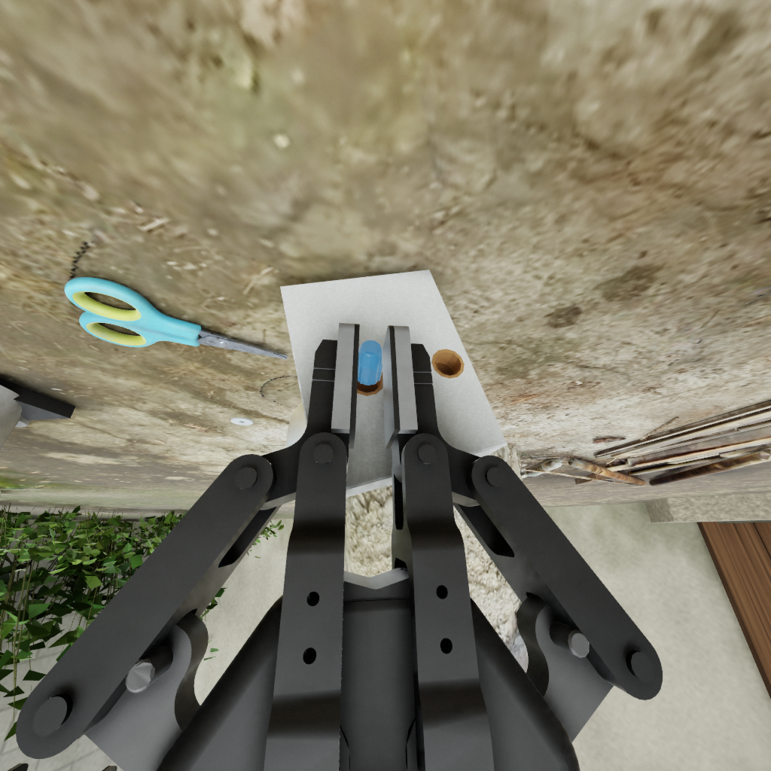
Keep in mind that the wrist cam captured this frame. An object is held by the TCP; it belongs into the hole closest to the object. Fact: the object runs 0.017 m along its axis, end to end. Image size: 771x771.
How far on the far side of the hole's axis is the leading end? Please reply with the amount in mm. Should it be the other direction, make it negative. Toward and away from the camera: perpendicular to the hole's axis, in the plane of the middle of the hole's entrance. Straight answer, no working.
0.6
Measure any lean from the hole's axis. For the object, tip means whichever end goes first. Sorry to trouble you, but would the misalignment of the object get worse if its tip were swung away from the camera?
No
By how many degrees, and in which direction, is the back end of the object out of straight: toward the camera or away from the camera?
9°, away from the camera
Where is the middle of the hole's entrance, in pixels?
(366, 379)
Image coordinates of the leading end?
(367, 374)
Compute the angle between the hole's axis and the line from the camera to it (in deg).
27°
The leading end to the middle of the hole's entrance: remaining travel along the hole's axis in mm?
2.9 mm
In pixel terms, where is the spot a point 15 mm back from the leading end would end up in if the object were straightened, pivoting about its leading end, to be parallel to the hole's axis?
(371, 356)
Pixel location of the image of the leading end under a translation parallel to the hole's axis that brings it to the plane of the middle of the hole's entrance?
(367, 378)
